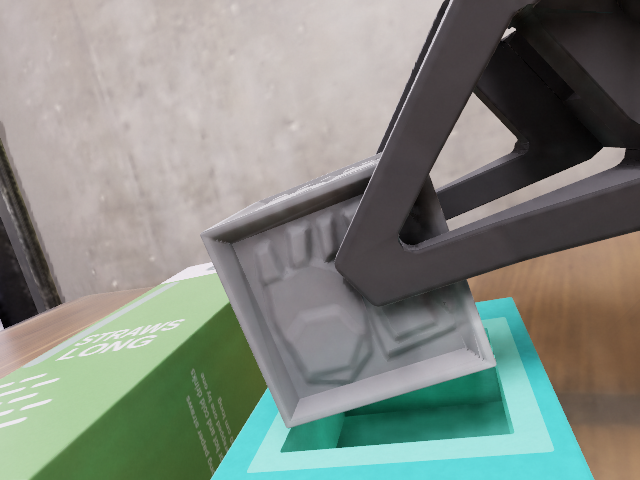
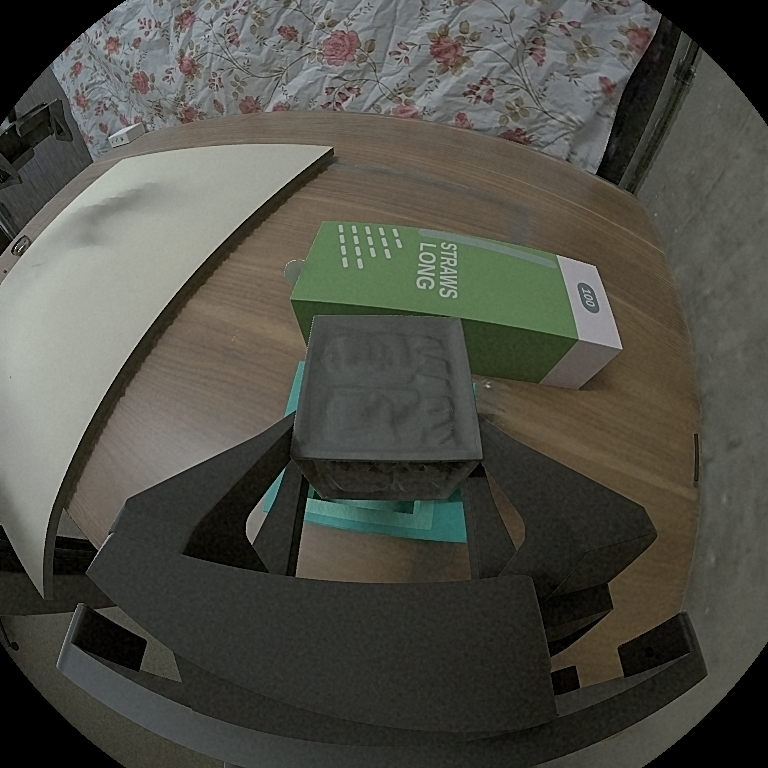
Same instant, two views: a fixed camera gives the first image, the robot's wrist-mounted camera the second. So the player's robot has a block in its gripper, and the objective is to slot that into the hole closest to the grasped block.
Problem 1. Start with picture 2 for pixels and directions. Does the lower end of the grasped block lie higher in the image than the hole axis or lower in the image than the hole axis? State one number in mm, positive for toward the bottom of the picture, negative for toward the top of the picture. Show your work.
Leading end at (384, 442), hole at (367, 450)
Gap along the axis ≈ 6.2 mm
Pushed straight in, it lands at (384, 446)
Its miss has a component of 3.9 px toward the top of the picture
Scale that way ≈ 2.05 px/mm
Offset = 3.9 / 2.05 = 1.9 mm
Final answer: -1.9

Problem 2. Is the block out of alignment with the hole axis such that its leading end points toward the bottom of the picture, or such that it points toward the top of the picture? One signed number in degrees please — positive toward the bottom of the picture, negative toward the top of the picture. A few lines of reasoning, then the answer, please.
Leading end at (384, 442)
50 mm back along its center line: (387, 382)
If it were straight, that would be at (387, 400)
The difference has a component of 18.2 px toward the top of the picture
At about 2.93 px/mm, that's 18.2 / 2.93 = 6.2 mm
Its tail end leans asin(6.2 / 50) = 7° that way, so its leading end points toward the bottom of the picture
Final answer: 7

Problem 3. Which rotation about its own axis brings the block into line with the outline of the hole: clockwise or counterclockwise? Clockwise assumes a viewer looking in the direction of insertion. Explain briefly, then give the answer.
Across its leading end, its midline runs from (325, 441) to (443, 443)
Matched to the hole, that would run from (327, 434) to (443, 449)
So it's rolled about 7° counterclockwise
Final answer: clockwise

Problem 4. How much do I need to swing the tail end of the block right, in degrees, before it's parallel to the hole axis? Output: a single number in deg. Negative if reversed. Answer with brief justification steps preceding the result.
Leading end at (384, 442)
50 mm back along its center line: (387, 382)
If it were straight, that would be at (387, 400)
The difference has a component of 0.1 px right
At about 3.22 px/mm, that's 0.1 / 3.22 = 0.0 mm
Its tail end leans asin(0.0 / 50) = 0° that way
Final answer: 0
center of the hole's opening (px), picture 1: (397, 381)
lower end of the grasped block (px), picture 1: (384, 350)
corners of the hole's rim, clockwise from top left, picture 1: (326, 350), (487, 327), (515, 433), (279, 452)
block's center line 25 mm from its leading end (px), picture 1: (354, 274)
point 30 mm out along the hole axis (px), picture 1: (372, 281)
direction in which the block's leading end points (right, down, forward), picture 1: [0.37, 0.92, 0.16]
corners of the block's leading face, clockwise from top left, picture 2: (331, 391), (438, 393), (446, 500), (321, 498)
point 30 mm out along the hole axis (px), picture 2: (365, 431)
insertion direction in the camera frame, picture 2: [-0.01, 0.43, 0.90]
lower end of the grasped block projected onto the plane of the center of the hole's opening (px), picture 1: (389, 369)

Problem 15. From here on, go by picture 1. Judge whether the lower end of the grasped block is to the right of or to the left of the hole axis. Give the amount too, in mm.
left, 1.4 mm

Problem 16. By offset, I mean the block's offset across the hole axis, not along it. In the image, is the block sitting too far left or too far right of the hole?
Left

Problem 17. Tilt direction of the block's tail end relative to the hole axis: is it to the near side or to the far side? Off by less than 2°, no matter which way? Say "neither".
neither
